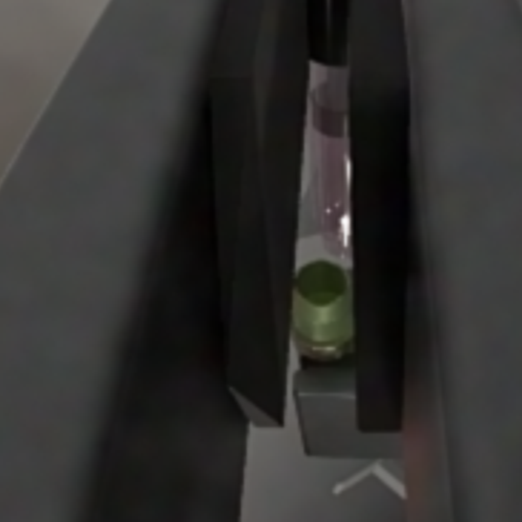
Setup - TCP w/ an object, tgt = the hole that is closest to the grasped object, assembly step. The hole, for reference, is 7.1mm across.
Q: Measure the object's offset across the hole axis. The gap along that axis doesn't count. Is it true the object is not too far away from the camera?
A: Yes
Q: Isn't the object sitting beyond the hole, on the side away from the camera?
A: No
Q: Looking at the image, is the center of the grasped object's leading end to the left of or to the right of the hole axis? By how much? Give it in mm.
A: right, 3.4 mm
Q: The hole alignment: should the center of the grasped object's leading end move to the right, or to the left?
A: left
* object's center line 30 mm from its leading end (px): (338, 43)
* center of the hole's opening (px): (321, 282)
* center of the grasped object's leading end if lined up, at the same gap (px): (316, 217)
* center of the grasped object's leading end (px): (344, 242)
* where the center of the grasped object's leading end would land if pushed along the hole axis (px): (346, 305)
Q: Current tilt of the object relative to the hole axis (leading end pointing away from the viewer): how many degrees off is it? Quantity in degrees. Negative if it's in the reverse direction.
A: -12
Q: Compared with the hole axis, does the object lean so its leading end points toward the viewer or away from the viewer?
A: toward
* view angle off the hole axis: 30 deg
